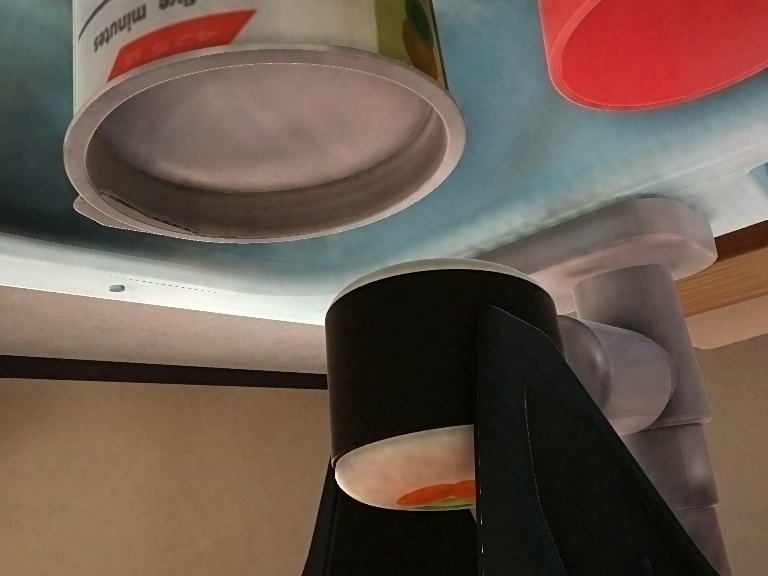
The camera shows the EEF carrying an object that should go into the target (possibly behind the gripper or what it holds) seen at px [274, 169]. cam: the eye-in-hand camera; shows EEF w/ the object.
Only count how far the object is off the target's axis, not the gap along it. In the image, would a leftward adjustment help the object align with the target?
Yes

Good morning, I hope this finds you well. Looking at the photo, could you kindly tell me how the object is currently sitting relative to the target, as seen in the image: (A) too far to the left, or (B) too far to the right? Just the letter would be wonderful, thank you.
B

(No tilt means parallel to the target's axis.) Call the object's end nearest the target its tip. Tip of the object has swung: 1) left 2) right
2

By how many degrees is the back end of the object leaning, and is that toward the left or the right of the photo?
2.6°, toward the left.

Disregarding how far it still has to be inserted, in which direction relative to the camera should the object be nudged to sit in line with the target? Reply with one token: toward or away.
toward

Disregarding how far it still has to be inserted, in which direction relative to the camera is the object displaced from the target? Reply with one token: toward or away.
away

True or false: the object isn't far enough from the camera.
False

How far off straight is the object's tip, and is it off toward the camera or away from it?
10.7°, away from the camera
